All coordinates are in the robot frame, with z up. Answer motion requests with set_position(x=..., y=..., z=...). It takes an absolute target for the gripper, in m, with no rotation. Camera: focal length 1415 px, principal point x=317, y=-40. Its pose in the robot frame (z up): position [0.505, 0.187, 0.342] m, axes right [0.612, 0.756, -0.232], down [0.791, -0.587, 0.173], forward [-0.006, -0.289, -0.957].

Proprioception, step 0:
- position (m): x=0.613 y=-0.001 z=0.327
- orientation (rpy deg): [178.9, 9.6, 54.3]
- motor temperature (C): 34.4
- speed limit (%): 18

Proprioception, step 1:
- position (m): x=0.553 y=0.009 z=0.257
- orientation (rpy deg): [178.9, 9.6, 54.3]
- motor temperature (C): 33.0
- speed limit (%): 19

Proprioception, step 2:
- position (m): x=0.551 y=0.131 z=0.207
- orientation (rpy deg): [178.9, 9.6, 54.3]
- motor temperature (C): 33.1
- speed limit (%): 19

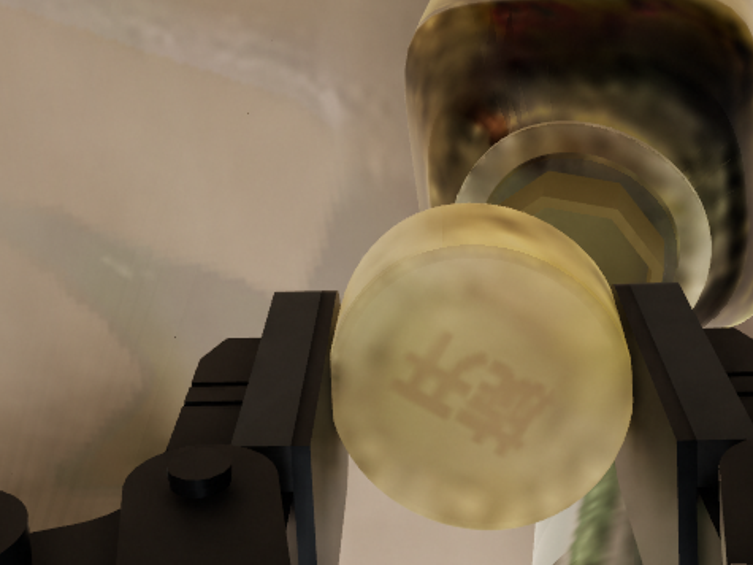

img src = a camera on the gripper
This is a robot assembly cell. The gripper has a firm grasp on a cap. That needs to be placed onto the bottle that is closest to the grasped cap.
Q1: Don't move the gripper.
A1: set_position(x=0.551, y=0.131, z=0.207)
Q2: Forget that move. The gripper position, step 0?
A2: x=0.613 y=-0.001 z=0.327
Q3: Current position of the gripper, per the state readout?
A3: x=0.551 y=0.131 z=0.207
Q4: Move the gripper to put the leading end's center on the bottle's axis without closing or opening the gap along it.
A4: set_position(x=0.562, y=0.132, z=0.207)
